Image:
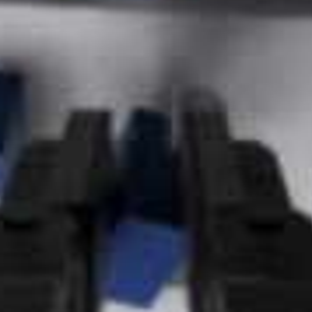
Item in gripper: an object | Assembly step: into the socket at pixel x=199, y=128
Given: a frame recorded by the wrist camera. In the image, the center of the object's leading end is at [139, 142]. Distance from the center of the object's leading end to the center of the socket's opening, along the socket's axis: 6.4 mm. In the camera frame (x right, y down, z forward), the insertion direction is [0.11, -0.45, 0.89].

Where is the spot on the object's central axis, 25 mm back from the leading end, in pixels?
[136, 260]
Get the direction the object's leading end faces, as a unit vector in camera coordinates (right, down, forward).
[0.01, -0.58, 0.81]
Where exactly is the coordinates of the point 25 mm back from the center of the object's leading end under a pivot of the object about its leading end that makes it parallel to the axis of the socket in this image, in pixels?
[121, 243]
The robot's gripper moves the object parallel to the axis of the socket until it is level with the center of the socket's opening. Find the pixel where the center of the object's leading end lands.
[143, 121]
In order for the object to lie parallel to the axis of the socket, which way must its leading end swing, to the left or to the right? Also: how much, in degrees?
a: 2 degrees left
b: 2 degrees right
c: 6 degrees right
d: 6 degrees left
c
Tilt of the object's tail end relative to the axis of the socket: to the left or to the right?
Right
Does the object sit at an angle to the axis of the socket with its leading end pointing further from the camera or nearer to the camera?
Nearer
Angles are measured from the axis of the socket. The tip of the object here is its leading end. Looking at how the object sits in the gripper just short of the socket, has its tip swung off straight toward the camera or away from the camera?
Its tip has swung 8° toward the camera.
